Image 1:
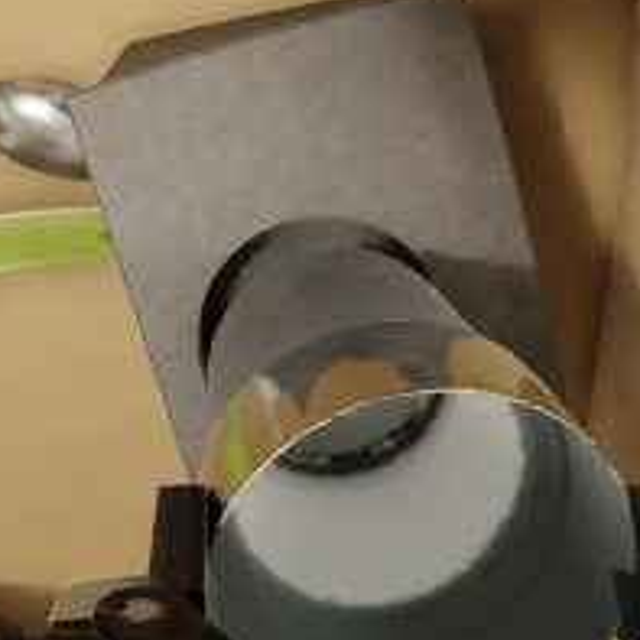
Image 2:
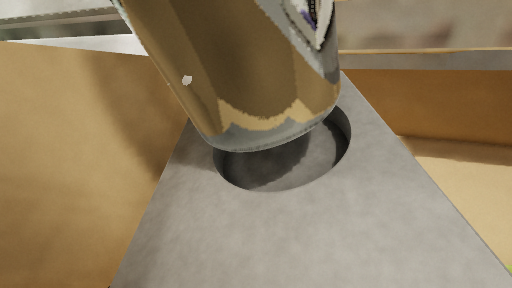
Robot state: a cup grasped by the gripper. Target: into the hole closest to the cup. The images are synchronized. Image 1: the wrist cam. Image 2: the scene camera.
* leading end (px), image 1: [332, 362]
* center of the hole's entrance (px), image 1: [323, 342]
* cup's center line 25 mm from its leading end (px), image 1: [350, 405]
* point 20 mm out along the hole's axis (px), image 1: [327, 361]
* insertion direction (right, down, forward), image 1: [0.10, -0.35, 0.93]
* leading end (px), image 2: [269, 116]
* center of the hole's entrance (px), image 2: [275, 132]
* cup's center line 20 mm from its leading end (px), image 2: [253, 71]
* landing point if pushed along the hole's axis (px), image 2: [272, 127]
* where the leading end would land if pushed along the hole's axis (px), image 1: [331, 356]

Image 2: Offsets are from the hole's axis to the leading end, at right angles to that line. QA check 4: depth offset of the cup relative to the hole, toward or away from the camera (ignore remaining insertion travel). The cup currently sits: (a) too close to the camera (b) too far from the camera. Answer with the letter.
b

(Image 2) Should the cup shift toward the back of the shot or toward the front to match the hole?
Toward the front

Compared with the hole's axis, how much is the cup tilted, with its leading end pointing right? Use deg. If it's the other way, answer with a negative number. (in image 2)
2.5

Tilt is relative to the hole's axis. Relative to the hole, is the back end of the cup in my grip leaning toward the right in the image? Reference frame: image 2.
No

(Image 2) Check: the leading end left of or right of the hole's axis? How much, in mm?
0.5 mm left

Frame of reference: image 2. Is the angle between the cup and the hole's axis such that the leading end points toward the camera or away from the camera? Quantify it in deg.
9.6° toward

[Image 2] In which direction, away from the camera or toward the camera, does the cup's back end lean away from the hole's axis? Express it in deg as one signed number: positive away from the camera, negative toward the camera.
9.6

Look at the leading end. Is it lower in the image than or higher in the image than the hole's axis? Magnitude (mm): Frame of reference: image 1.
3.4 mm lower

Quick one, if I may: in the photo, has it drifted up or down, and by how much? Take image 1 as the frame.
Down, 3.4 mm

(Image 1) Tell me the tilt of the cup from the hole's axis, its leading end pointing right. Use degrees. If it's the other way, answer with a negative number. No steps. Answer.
-6.2

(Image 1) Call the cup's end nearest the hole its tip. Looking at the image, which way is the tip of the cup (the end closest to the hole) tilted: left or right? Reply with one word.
left
